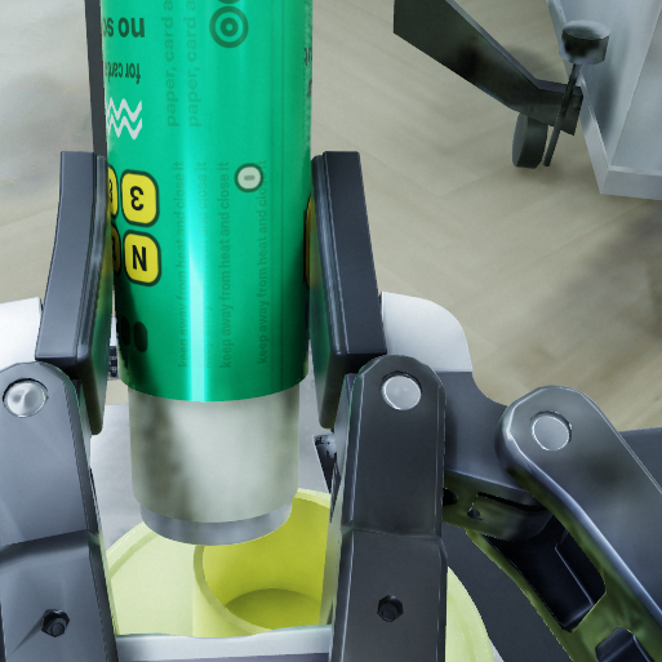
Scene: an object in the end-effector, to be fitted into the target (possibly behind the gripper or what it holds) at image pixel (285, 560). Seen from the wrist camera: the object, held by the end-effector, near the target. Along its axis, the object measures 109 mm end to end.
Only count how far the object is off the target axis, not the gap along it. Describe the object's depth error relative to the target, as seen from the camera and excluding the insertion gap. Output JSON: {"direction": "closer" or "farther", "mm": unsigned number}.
{"direction": "farther", "mm": 2.9}

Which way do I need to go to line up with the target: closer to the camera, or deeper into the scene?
Closer to the camera.

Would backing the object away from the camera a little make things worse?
Yes

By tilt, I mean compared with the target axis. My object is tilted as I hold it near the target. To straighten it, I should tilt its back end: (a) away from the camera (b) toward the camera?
b

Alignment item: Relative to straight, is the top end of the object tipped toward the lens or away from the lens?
The top end is tipped 24° away from the lens.

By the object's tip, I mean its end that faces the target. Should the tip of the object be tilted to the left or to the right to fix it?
The tip should be tilted to the left.

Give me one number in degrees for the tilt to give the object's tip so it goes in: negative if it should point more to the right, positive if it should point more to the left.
+4°

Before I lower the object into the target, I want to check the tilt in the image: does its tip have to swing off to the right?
No

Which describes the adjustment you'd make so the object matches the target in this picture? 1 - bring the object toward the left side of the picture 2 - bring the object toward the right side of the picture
2

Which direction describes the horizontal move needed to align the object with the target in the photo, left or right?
Right

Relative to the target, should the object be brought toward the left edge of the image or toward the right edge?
It should be brought toward the right edge.
